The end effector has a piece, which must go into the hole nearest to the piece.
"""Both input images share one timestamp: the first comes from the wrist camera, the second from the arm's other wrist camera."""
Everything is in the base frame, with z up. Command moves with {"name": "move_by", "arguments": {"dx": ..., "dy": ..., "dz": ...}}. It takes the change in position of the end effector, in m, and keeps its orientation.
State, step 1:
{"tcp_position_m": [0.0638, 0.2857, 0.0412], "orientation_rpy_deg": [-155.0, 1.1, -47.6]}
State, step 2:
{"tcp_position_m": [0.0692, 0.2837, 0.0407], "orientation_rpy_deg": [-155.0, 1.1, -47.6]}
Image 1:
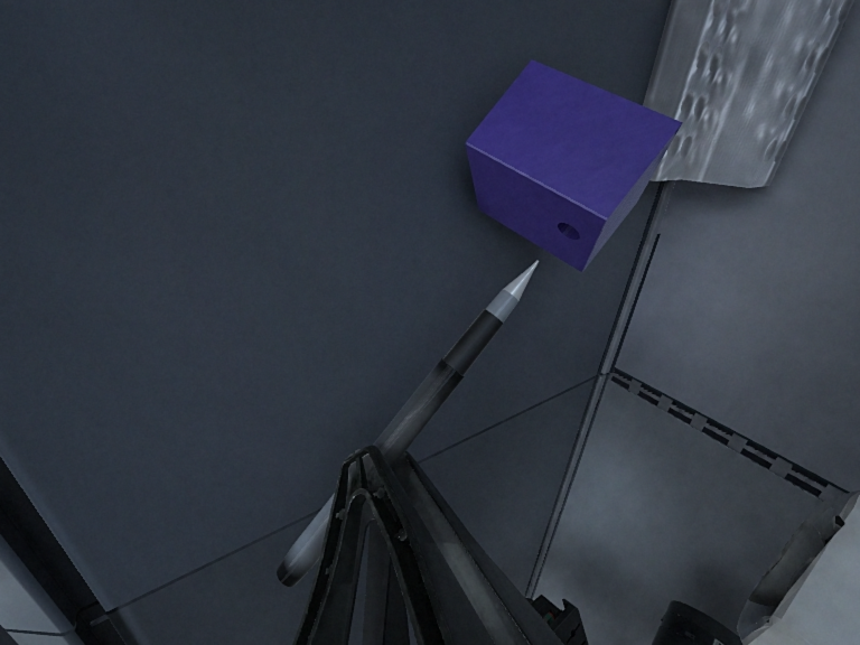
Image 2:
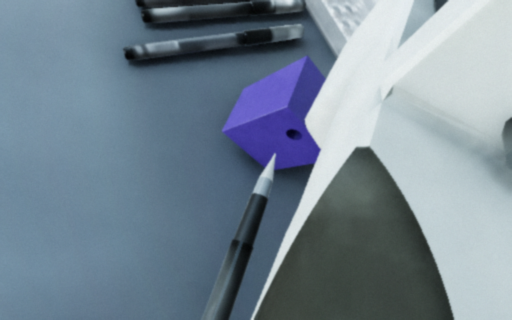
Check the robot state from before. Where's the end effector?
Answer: [0.0692, 0.2837, 0.0407]

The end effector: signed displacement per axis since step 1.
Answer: [0.0054, -0.0020, -0.0005]

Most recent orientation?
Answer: [-155.0, 1.1, -47.6]
